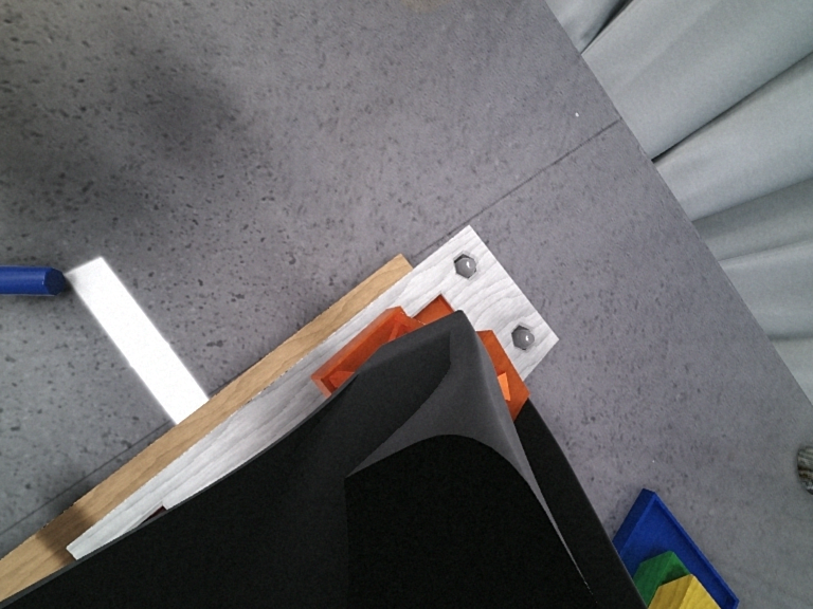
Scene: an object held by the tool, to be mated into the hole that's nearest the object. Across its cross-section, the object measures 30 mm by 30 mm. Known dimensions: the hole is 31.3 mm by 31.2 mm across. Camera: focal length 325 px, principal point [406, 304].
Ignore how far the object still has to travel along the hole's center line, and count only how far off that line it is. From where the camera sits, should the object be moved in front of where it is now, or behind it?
behind

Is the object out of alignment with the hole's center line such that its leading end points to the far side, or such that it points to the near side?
near side

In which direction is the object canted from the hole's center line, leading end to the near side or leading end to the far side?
near side
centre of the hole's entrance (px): [439, 355]
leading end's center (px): [380, 379]
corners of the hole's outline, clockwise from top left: [373, 350], [442, 290], [498, 360], [436, 427]
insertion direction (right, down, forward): [-0.30, 0.18, 0.94]
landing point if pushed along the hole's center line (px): [375, 378]
